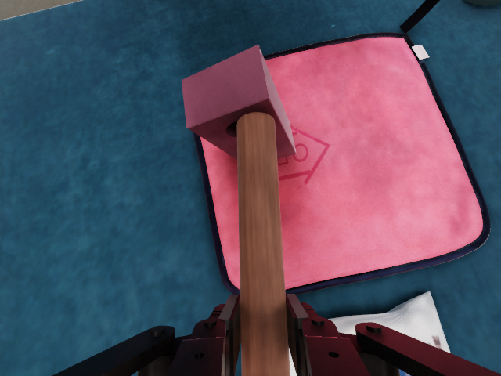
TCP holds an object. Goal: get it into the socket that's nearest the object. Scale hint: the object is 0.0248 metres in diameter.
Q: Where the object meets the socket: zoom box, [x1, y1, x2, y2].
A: [160, 50, 360, 250]
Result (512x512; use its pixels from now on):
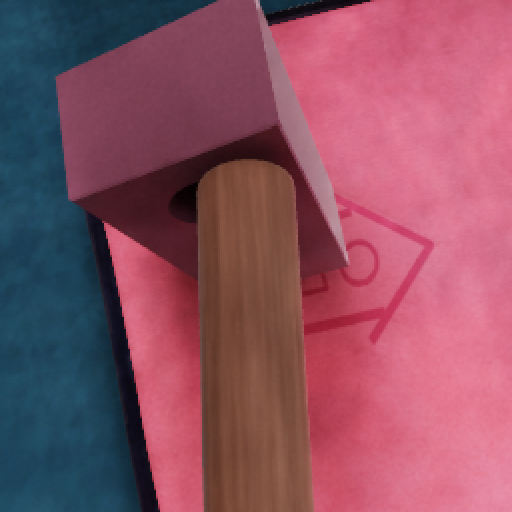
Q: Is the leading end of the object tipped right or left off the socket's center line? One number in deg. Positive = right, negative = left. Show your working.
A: Leading end at (245, 181)
50 mm back along its center line: (253, 375)
If it were straight, that would be at (280, 372)
The difference has a component of 27.0 px left
At about 4.22 px/mm, that's 27.0 / 4.22 = 6.4 mm
Its tail end leans asin(6.4 / 50) = 7° that way, so its leading end points right
Answer: +7
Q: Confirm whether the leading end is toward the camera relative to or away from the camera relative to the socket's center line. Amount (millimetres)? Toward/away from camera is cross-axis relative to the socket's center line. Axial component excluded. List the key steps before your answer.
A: Leading end at (245, 181), socket at (214, 202)
Gap along the axis ≈ 2.3 mm
Pushed straight in, it lands at (243, 173)
Its miss has a component of 22.9 px toward the camera
Scale that way ≈ 1.86 px/mm
Offset = 22.9 / 1.86 = 12.3 mm
Answer: toward, 12.3 mm
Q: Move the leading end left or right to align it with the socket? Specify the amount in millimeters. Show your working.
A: Leading end at (245, 181), socket at (214, 202)
Gap along the axis ≈ 2.3 mm
Pushed straight in, it lands at (243, 173)
Its miss has a component of 33.9 px right
Scale that way ≈ 3.72 px/mm
Offset = 33.9 / 3.72 = 9.1 mm
Answer: left, 9.1 mm
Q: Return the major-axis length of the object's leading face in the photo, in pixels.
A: 94 px
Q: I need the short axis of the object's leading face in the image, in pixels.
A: 49 px
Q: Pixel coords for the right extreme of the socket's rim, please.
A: (260, 193)
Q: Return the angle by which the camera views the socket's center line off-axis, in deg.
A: 63°
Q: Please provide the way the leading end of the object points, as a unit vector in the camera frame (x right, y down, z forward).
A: [-0.03, -0.98, 0.20]
